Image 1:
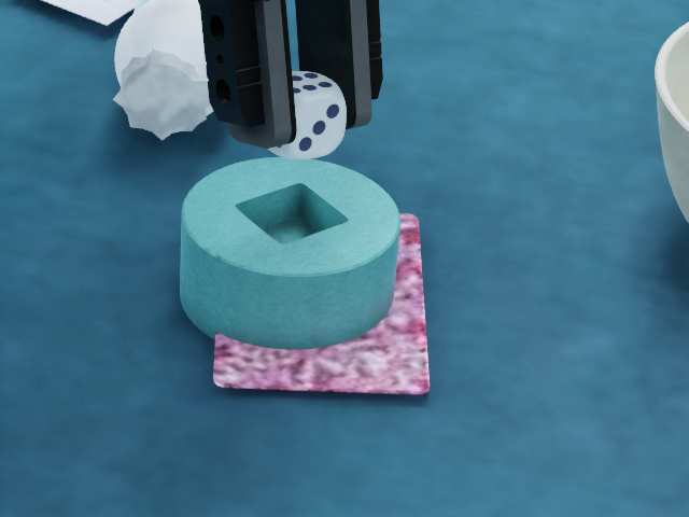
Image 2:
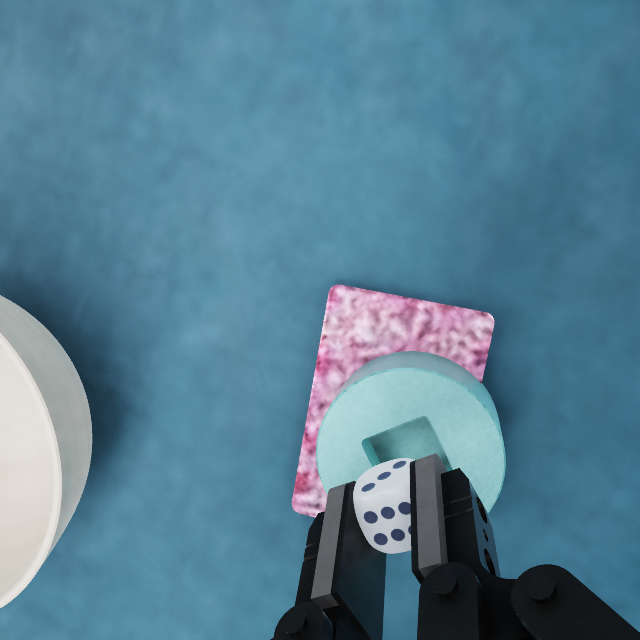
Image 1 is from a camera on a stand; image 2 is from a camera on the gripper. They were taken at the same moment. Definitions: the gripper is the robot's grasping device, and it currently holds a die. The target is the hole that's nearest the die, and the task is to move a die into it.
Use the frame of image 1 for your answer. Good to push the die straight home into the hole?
No. Tilt the die's back end 6 deg nearer to the camera, pivoting on its leading end. Twist it 3 deg anticlockwise, as seen from its back end. Then guide it straight in.

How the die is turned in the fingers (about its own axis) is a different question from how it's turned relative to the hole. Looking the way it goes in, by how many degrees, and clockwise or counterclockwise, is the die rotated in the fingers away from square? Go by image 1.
It's rotated 2° clockwise away from square.

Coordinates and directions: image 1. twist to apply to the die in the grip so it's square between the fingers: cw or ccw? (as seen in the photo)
ccw
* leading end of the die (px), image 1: (298, 147)
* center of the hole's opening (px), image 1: (291, 212)
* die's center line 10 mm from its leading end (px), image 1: (300, 111)
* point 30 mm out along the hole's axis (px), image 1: (297, 113)
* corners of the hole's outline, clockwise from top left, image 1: (232, 205), (301, 181), (351, 220), (280, 245)
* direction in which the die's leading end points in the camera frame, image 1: [-0.05, 0.88, 0.46]
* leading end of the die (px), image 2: (400, 486)
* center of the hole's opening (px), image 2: (408, 460)
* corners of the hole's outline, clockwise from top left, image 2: (359, 440), (426, 413), (457, 479), (390, 504)
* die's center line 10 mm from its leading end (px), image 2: (396, 506)
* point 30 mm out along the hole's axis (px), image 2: (400, 503)
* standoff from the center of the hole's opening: 0.0202 m
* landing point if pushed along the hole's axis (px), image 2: (405, 459)
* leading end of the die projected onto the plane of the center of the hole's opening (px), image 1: (295, 213)
